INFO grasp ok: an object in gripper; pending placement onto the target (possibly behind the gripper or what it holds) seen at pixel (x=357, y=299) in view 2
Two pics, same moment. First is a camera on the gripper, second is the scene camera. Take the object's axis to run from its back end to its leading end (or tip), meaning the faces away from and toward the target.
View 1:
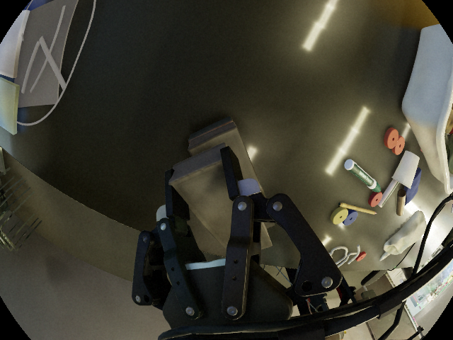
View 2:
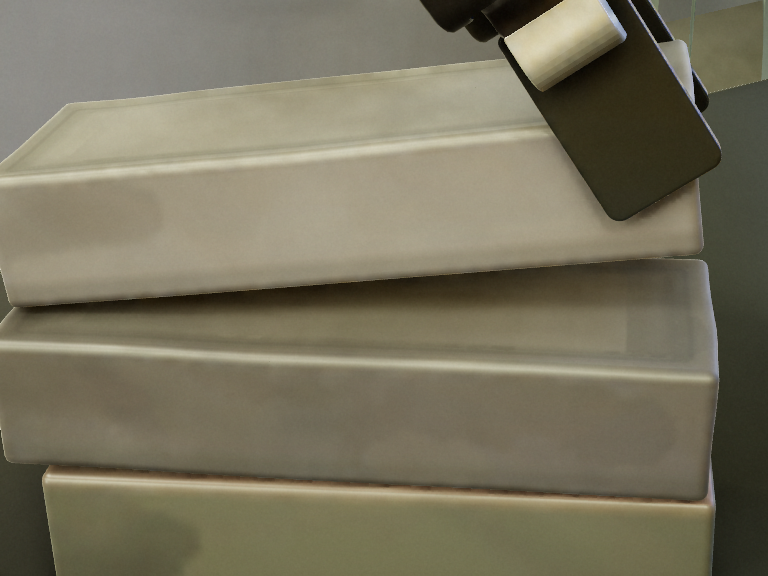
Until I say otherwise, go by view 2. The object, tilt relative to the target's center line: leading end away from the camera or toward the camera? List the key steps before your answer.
Leading end at (362, 235)
20 mm back along its center line: (346, 137)
If it were straight, that would be at (357, 137)
The difference has a component of 1.4 px away from the camera
At about 1.82 px/mm, that's 1.4 / 1.82 = 0.8 mm
Its back end leans asin(0.8 / 20) = 2° that way, so its leading end points toward the camera
Answer: toward
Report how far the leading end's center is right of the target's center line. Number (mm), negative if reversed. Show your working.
Leading end at (362, 235), target at (357, 299)
Gap along the axis ≈ 7.5 mm
Pushed straight on, it lands at (364, 270)
Its miss has a component of 8.8 px right
Scale that way ≈ 5.22 px/mm
Offset = 8.8 / 5.22 = 1.7 mm
Answer: 1.7
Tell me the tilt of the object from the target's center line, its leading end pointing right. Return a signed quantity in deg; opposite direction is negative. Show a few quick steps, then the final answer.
Leading end at (362, 235)
20 mm back along its center line: (346, 137)
If it were straight, that would be at (357, 137)
The difference has a component of 11.4 px left
At about 5.32 px/mm, that's 11.4 / 5.32 = 2.1 mm
Its back end leans asin(2.1 / 20) = 6° that way, so its leading end points right
Answer: 6
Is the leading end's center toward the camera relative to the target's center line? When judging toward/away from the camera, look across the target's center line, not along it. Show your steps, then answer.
View 2: leading end at (362, 235), target at (357, 299)
View 1: leading end at (228, 203), target at (239, 194)
Let g be the gap along the axis, d the offset away from view 2's camera, and s the offset to the right in view 2
s ≈ 1.7 mm
In view 2 it looks 12.3 mm out along the axis: 0.9 g + 0.43 d = 12.3
In view 1 it looks -12.5 mm across the axis (right is positive): -0.93 d - 0.36 s = -12.5
Solving: g = 7.6 mm, d = 12.8 mm
Answer: no
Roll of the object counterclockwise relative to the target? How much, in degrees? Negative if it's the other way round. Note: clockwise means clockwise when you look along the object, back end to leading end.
1
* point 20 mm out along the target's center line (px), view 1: (242, 206)
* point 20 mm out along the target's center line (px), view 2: (351, 200)
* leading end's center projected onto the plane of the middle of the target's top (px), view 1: (228, 199)
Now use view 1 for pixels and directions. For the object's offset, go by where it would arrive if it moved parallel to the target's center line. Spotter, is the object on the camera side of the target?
No
